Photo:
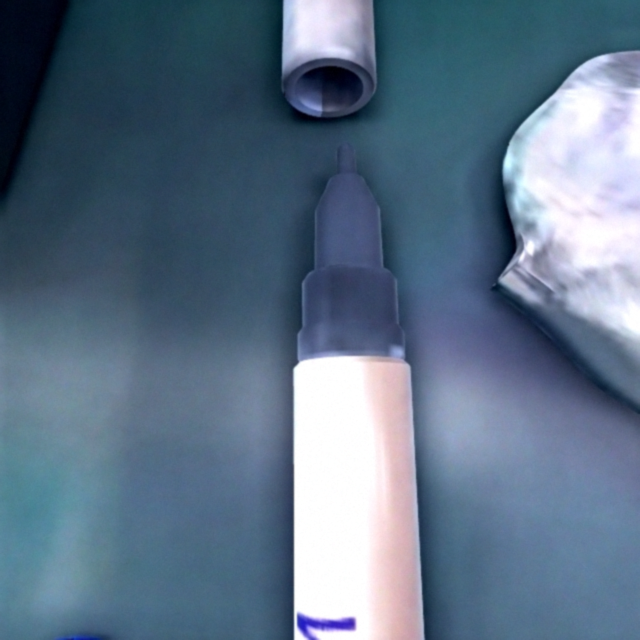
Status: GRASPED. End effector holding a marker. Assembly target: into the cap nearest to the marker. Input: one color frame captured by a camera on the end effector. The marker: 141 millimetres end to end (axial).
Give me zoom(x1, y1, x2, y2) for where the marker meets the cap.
zoom(130, 0, 490, 360)
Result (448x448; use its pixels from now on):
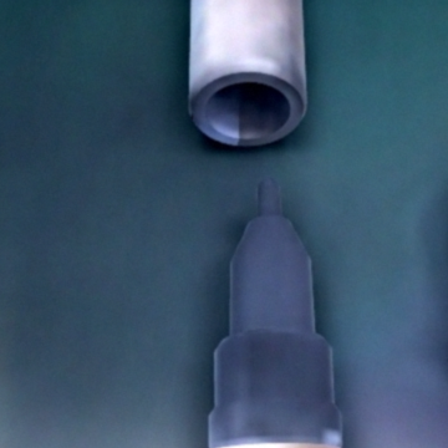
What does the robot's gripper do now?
Shift the marker 2 mm left and 2 mm to the far side. Then slide it straight in.
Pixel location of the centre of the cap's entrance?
[247, 112]
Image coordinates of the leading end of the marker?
[268, 176]
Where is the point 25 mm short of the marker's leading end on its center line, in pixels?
[273, 373]
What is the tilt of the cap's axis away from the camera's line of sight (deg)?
54 deg
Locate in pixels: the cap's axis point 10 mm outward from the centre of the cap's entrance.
[248, 182]
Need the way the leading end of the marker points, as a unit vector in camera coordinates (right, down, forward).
[-0.01, -0.98, 0.20]
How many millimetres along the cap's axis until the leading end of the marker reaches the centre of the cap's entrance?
11 mm
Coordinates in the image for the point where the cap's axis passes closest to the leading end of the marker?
[248, 187]
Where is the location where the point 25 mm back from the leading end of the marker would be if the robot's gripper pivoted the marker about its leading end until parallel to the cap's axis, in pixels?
[271, 373]
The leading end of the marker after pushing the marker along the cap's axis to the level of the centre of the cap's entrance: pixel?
[266, 100]
